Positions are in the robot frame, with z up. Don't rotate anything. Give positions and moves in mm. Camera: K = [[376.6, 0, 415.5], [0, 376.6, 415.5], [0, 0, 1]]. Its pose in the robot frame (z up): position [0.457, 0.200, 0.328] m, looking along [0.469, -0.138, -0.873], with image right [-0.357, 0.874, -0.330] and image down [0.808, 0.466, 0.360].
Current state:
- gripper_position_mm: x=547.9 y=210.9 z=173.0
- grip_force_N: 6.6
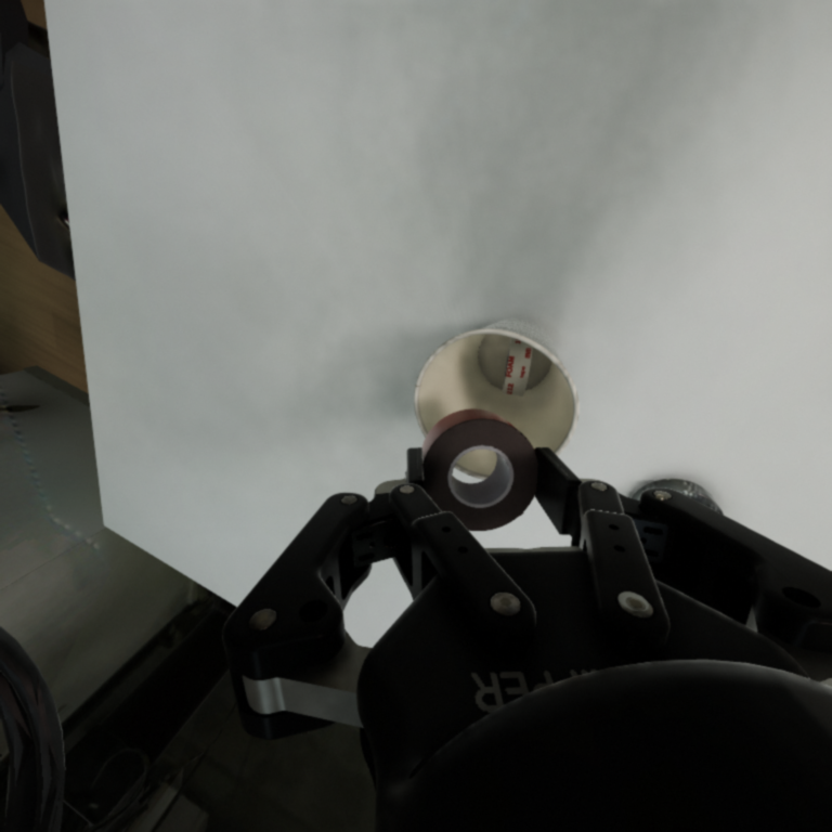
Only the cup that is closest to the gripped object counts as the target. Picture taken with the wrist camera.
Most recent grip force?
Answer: 6.6 N
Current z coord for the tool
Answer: 173.0 mm
